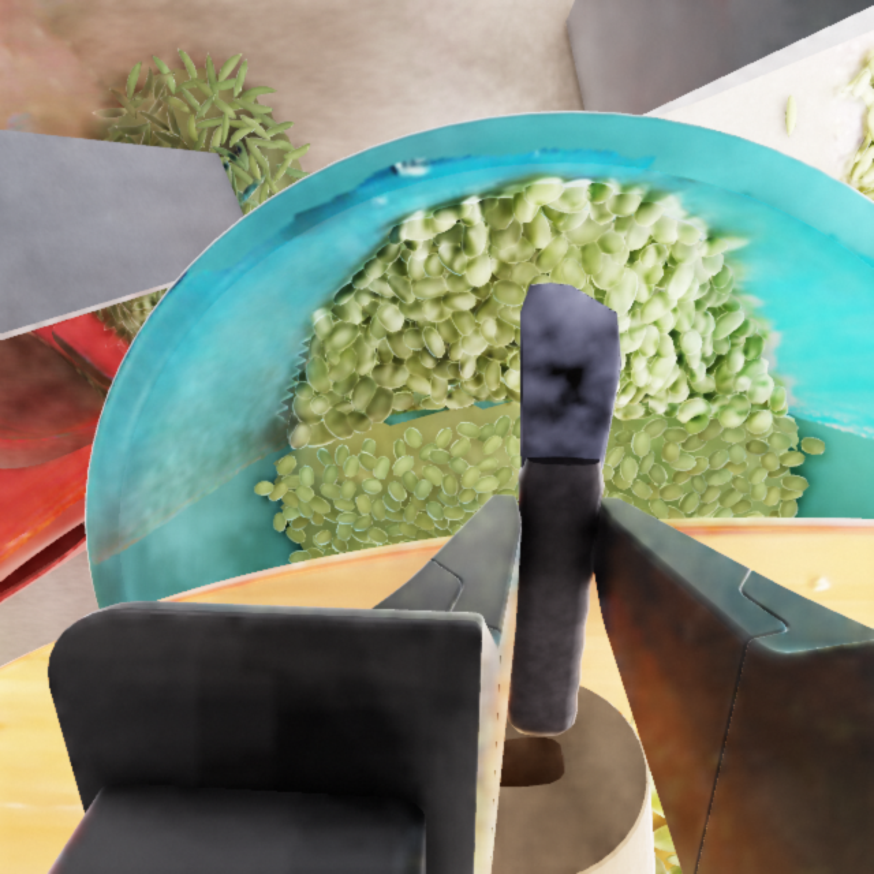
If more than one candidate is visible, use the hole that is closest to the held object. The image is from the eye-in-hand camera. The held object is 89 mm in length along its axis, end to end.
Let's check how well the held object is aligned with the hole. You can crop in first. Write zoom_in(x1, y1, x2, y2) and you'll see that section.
zoom_in(340, 530, 670, 860)
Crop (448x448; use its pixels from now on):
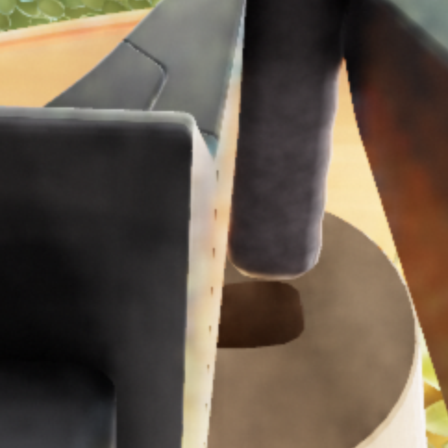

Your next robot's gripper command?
Swing the held object's back end 10 degrees left, pivoting on its leading end. Move the held object 4.1 mm left and 1.4 mm to the near side. Then push it straight in.
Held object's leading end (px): (268, 267)
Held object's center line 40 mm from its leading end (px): (290, 45)
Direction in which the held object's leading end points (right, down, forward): [-0.01, 0.92, 0.39]
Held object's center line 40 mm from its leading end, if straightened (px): (235, 43)
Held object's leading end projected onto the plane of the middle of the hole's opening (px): (274, 302)
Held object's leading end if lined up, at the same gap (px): (243, 278)
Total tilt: 10 degrees
